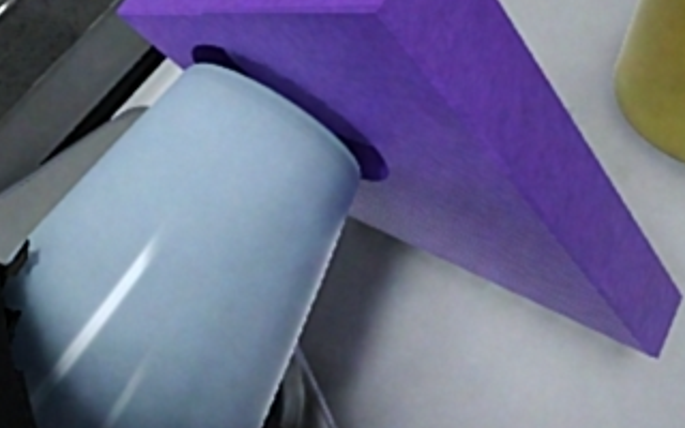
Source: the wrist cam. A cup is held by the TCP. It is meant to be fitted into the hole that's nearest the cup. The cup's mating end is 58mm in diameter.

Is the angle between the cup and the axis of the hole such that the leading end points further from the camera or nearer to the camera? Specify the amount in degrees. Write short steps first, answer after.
If it were straight, the cup would be seen about 77° from end-on
It's seen about 77° from end-on
Its back end leans 77 - 77 = 0°
Final answer: 0°
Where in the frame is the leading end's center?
(273,121)
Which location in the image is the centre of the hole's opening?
(283,115)
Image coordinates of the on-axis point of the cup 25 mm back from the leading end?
(222,198)
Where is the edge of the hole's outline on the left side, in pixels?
(191,54)
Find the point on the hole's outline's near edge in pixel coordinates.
(303,87)
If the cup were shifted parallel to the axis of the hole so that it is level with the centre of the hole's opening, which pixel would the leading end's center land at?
(276,117)
